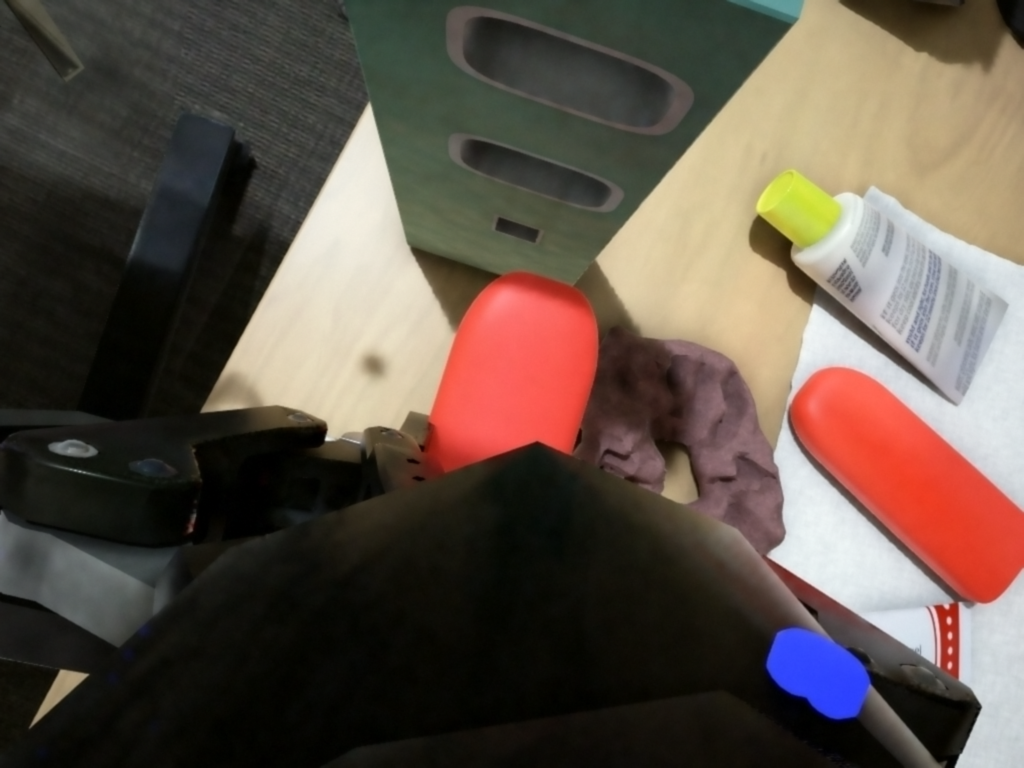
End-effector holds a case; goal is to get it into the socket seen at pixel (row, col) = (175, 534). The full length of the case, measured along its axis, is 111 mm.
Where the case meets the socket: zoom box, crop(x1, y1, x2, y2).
crop(380, 80, 820, 520)
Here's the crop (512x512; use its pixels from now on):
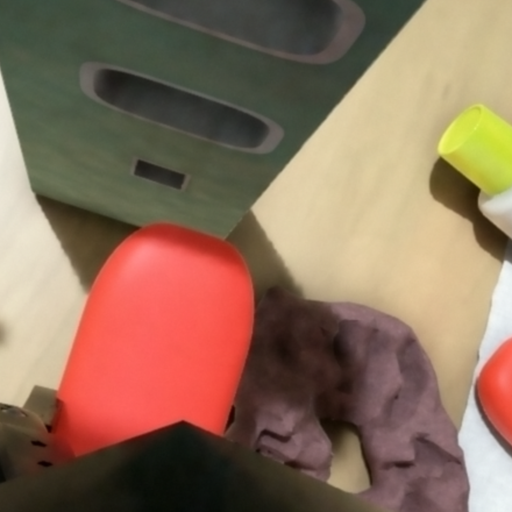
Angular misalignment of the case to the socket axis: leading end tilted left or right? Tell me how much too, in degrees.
0 degrees
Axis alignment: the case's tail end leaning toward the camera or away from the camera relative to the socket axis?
Away
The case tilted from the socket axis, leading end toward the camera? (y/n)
Yes
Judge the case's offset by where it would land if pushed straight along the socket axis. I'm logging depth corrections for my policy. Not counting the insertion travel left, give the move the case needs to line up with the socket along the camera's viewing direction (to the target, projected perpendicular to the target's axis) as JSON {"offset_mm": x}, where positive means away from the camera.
{"offset_mm": -13.6}
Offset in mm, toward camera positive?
-13.6 mm
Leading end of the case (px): [196, 231]
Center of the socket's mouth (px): [180, 110]
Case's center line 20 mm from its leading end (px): [170, 314]
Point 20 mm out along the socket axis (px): [152, 199]
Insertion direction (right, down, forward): [0.29, -0.95, 0.09]
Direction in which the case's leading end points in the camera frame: [0.29, -0.95, -0.14]
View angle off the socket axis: 67 degrees
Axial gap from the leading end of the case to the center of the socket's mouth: 20.2 mm
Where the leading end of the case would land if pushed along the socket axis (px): [221, 148]
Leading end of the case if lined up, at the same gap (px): [152, 200]
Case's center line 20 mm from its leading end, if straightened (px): [171, 314]
